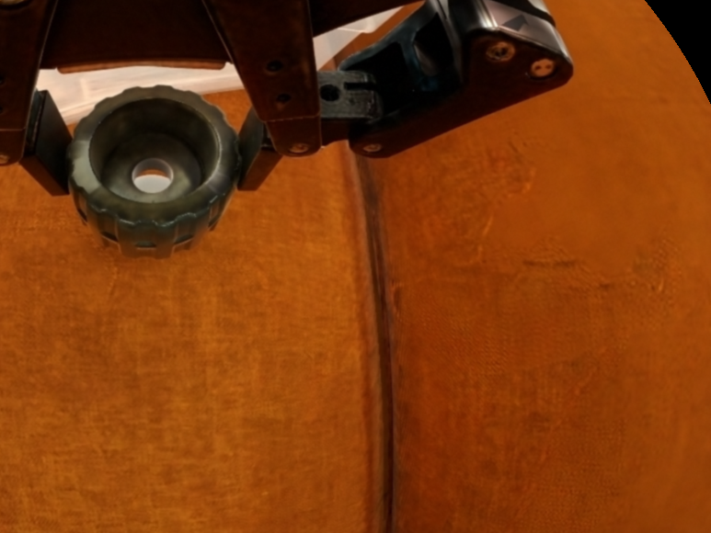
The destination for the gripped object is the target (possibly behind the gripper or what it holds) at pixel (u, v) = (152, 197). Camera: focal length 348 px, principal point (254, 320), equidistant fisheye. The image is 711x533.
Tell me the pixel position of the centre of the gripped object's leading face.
(151, 187)
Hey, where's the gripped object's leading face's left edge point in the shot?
(76, 185)
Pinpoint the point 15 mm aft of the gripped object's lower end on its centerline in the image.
(153, 167)
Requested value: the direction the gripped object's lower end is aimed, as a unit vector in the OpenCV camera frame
[-0.29, 0.10, 0.95]
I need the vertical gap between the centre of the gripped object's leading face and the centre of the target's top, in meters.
0.0047 m
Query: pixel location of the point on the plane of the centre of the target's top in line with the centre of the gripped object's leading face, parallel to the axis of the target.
(151, 192)
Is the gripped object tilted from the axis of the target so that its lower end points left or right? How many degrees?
right, 1°
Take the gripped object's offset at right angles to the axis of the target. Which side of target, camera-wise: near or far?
Far.
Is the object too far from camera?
Yes
